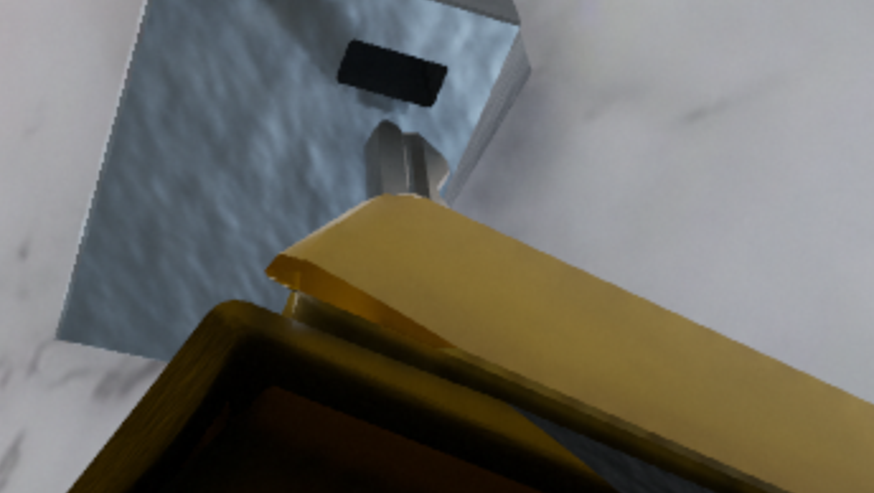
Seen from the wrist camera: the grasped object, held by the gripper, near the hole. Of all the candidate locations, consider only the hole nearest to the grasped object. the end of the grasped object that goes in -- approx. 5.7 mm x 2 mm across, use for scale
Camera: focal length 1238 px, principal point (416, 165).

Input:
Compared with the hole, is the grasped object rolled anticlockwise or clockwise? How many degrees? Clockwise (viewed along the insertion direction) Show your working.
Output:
Across its leading end, its midline runs from (371, 122) to (427, 144)
Matched to the hole, that would run from (369, 125) to (428, 141)
So it's rolled about 7° clockwise
So: clockwise, 7°

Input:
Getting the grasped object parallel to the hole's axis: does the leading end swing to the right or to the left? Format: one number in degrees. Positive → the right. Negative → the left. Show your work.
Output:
Leading end at (399, 133)
10 mm back along its center line: (410, 217)
If it were straight, that would be at (411, 216)
The difference has a component of 1.4 px to the left
At about 15.95 px/mm, that's 1.4 / 15.95 = 0.1 mm
Its rear end leans asin(0.1 / 10) = 1° that way, so its leading end points to the right
So: -1

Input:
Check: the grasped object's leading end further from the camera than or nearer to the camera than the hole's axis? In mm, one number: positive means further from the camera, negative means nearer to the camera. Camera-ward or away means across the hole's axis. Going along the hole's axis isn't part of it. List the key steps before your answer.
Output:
Leading end at (399, 133), hole at (392, 74)
Gap along the axis ≈ 2.0 mm
Pushed straight in, it lands at (397, 118)
Its miss has a component of 44.8 px further from the camera
Scale that way ≈ 12.41 px/mm
Offset = 44.8 / 12.41 = 3.6 mm
So: +3.6

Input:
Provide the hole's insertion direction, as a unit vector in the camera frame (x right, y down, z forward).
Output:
[-0.09, -0.54, 0.84]

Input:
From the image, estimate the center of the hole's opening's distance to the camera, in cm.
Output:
8.6 cm

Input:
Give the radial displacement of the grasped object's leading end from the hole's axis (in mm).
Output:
3.6 mm
